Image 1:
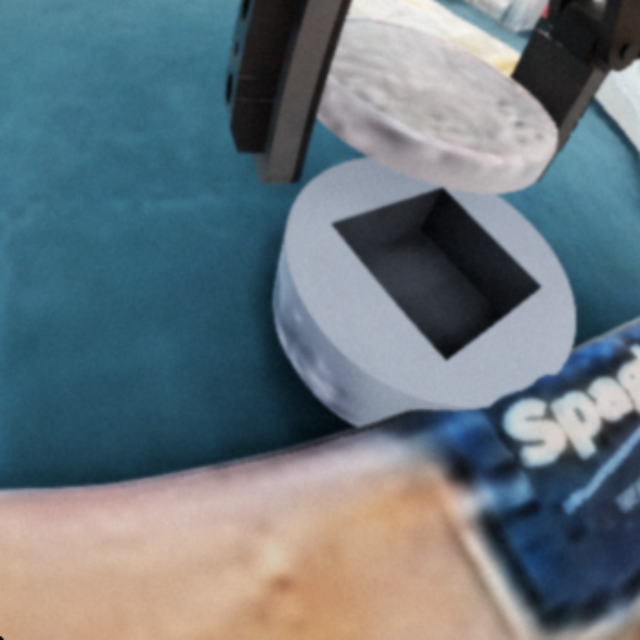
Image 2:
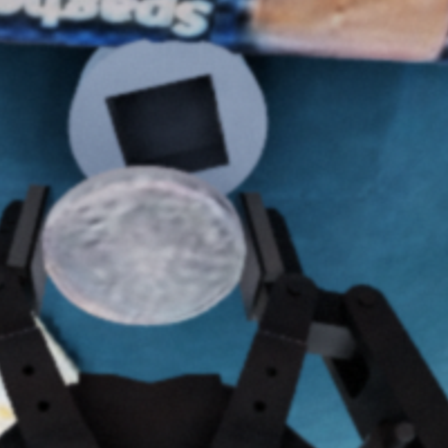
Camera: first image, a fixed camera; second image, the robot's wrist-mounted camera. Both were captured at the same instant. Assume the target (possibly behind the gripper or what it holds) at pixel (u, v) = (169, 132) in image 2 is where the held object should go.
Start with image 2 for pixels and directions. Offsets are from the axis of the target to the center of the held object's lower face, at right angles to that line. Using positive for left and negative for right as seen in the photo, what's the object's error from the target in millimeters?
+10 mm
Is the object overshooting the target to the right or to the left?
left
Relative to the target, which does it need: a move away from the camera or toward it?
toward
